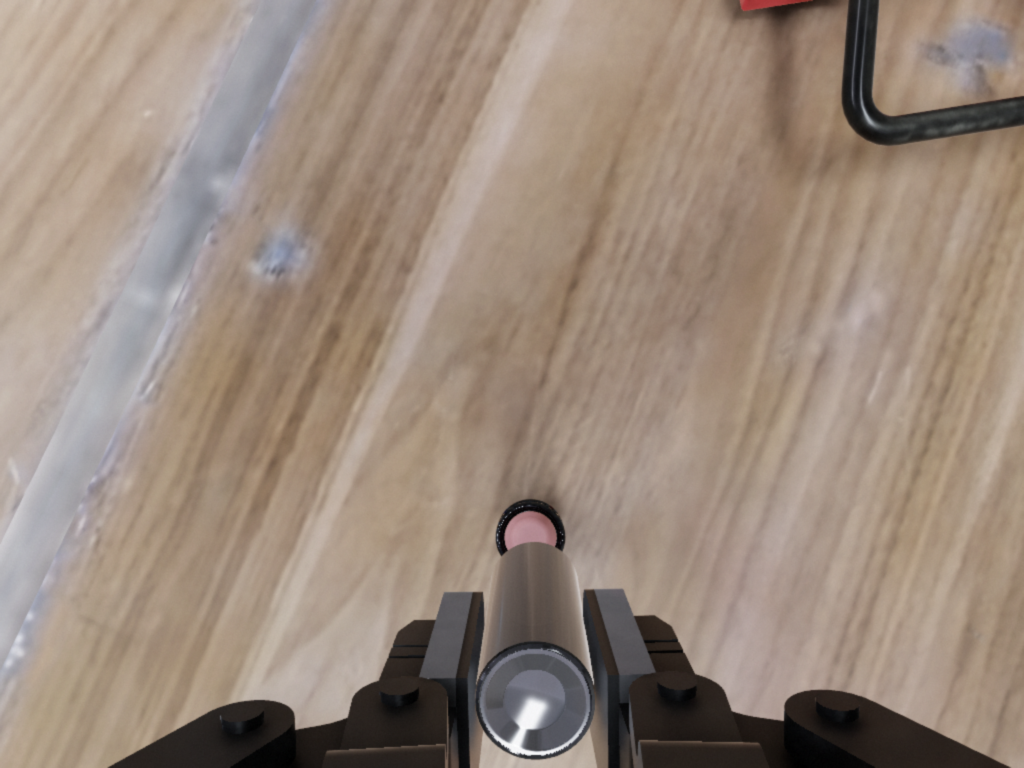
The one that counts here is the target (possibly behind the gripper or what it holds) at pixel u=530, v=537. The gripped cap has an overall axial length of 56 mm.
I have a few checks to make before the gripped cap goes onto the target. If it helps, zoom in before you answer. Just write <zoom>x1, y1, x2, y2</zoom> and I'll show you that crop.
<zoom>430, 490, 650, 710</zoom>
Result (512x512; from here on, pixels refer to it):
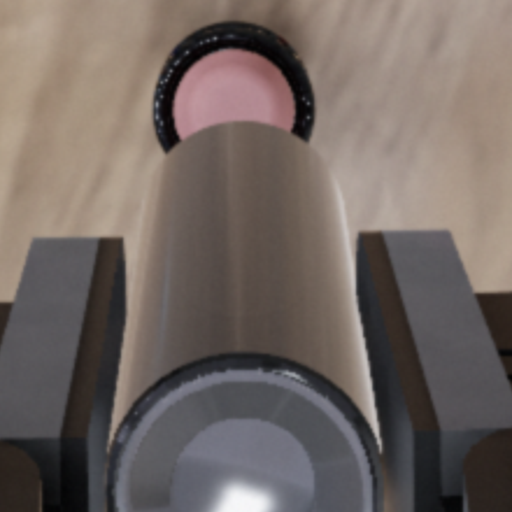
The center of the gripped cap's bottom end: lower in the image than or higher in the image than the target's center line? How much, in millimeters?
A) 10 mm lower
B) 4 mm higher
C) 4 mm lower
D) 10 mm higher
A
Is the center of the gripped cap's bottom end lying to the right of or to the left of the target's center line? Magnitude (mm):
1 mm right
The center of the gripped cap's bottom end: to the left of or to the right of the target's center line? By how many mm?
1 mm right
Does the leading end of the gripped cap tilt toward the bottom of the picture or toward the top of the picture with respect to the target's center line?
Up
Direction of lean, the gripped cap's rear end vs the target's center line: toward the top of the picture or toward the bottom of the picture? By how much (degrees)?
13° down
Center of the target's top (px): [233, 111]
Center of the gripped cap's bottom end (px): [243, 220]
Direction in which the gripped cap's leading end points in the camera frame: [0.02, -0.08, 1.00]
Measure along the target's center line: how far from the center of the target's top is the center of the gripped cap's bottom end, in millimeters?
Can't tell exactly from nearly end-on: roughly 0 to 9 mm. A side view would help.
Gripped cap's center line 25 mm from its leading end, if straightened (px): [244, 246]
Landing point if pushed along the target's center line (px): [242, 216]
